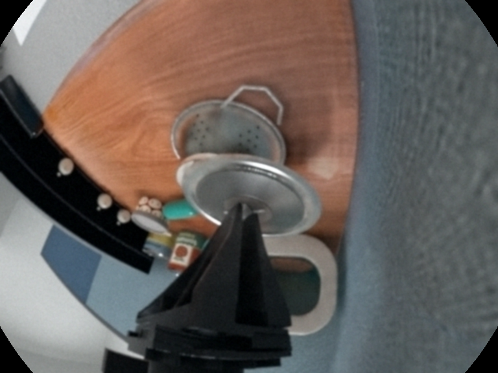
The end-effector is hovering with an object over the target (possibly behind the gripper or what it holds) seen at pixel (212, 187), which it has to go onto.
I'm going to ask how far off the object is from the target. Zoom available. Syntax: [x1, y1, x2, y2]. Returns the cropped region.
[90, 93, 370, 373]
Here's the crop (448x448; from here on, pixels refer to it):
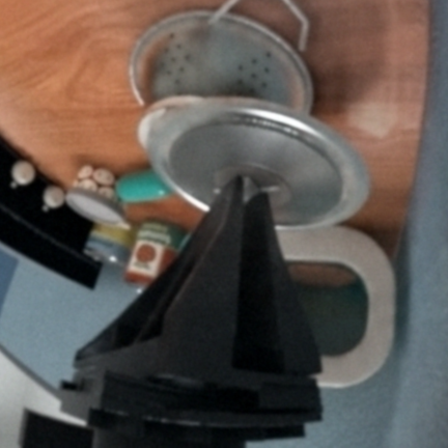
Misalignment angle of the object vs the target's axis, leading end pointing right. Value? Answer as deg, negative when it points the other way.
2
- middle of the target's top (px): x=196, y=150
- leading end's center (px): x=253, y=180
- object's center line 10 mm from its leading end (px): x=249, y=199
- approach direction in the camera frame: [0.17, -0.79, 0.58]
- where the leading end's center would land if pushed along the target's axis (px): x=257, y=160
